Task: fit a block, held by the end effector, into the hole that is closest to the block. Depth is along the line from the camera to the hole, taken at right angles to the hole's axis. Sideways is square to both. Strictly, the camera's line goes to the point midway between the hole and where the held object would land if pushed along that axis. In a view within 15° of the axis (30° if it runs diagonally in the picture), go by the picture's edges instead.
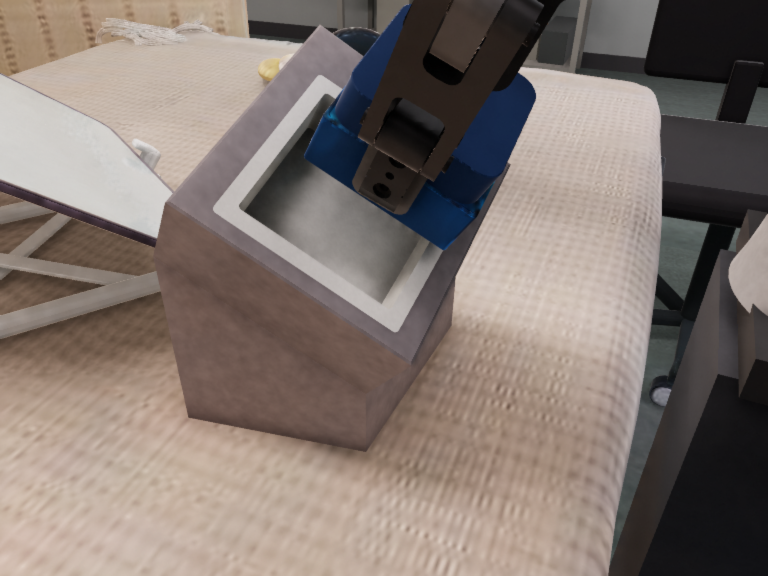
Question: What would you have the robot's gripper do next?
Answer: Swing the block's rear end 2.5° right and 4.0° to the near side, pivoting on its leading end. Shift the block 5.4 mm left and 27.9 mm to the near side. Then guide it straight in.

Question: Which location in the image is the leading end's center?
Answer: [409, 151]

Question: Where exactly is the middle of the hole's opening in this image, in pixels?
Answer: [359, 194]

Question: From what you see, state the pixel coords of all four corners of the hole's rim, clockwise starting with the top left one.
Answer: [328, 88], [461, 184], [393, 312], [236, 206]

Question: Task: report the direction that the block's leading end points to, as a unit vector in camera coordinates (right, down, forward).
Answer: [-0.38, 0.44, 0.81]

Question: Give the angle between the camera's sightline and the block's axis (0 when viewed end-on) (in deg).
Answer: 46.3

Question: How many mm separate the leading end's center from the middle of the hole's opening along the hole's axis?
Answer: 5.2 mm

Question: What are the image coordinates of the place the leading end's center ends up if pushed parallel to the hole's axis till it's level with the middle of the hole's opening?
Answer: [403, 158]
